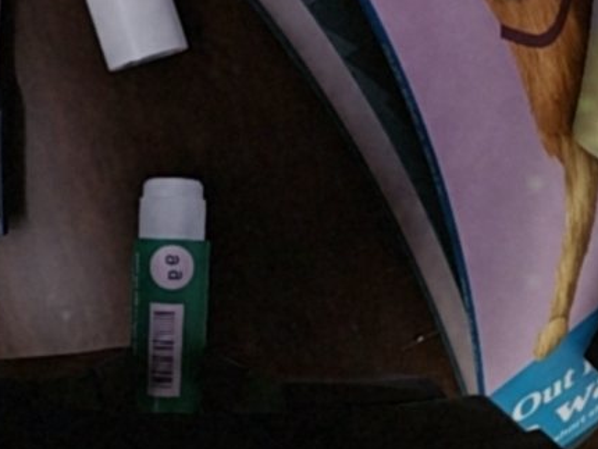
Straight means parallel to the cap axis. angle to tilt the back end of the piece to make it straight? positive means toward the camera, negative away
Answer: -21.8°
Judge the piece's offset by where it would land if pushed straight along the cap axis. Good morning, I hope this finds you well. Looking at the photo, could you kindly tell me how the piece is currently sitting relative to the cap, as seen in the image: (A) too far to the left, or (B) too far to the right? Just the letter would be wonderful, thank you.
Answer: A
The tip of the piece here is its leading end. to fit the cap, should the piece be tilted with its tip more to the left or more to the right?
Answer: left
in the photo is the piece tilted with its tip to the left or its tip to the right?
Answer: right
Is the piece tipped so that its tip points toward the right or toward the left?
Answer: Its tip points toward the right.
